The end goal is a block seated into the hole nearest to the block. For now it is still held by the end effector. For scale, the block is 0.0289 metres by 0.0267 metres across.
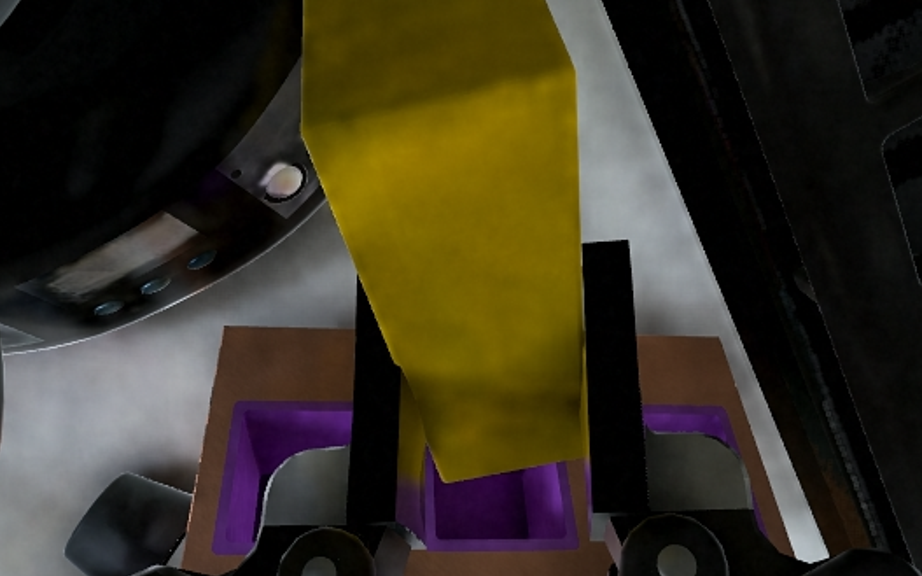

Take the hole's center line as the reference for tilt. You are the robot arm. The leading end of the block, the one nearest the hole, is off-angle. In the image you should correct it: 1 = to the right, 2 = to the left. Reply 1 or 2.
2
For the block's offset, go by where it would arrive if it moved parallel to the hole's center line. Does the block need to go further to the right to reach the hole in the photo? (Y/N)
Y
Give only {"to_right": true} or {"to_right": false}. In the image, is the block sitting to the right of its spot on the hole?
{"to_right": false}
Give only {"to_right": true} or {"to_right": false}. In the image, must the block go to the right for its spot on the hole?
{"to_right": true}
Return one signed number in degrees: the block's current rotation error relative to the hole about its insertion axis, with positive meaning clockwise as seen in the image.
-4.3
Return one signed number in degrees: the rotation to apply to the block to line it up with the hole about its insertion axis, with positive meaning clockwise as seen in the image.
4.3
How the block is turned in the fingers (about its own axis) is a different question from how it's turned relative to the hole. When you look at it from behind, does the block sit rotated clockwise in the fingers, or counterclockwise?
counterclockwise
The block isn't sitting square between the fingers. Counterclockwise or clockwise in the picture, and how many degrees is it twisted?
Counterclockwise, 8.9°
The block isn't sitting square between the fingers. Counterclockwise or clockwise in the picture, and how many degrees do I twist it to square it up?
Clockwise, 8.9°
